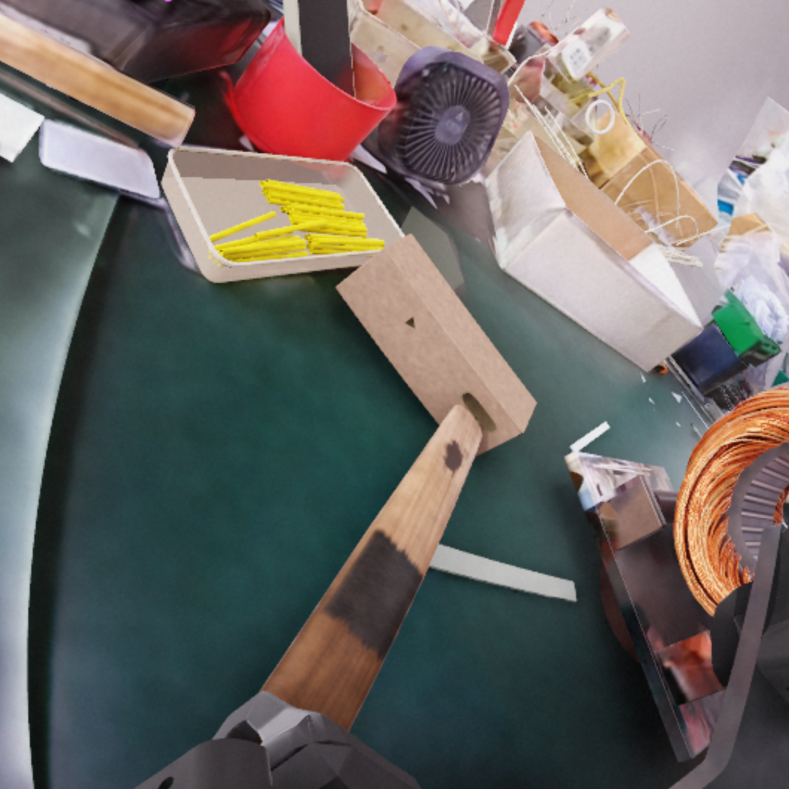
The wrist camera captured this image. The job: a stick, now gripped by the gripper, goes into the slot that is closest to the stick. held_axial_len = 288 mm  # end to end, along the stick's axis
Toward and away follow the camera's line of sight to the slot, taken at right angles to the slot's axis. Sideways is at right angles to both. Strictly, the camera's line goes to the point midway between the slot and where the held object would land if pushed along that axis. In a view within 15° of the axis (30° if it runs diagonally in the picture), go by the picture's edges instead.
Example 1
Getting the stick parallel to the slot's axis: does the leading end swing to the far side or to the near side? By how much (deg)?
3° to the near side
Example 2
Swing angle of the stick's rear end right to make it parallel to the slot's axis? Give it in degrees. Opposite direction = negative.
-2
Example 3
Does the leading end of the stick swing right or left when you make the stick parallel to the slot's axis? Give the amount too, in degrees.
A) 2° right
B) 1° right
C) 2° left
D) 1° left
A
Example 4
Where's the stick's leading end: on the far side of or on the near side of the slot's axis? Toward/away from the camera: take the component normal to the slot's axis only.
far side
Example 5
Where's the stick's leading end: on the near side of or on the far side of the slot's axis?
far side
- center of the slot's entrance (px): (479, 412)
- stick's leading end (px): (471, 416)
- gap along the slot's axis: 4 mm
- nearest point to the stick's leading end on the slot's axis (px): (477, 415)
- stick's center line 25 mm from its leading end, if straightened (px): (454, 441)
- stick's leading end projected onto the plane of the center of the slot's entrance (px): (473, 412)
